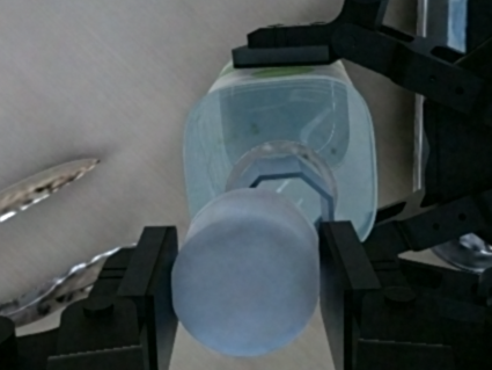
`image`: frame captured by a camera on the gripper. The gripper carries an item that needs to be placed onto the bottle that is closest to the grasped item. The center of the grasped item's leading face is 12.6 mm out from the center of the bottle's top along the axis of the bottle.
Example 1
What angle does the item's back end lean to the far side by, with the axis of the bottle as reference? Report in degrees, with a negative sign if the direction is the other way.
0
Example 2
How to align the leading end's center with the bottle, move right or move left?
Right
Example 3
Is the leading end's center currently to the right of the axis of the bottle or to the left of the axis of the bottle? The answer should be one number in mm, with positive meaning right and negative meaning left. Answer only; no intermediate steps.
-9
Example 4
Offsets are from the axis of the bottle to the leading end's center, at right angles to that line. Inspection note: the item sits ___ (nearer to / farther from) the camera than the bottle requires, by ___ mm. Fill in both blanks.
Farther from, 1 mm
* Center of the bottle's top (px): (284,222)
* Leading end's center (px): (251,252)
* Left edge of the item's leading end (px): (184,263)
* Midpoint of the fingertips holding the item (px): (249,275)
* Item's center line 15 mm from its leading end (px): (252,279)
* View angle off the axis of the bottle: 20 degrees
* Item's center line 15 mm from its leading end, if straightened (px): (254,279)
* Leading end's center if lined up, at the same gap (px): (289,240)
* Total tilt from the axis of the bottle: 2 degrees
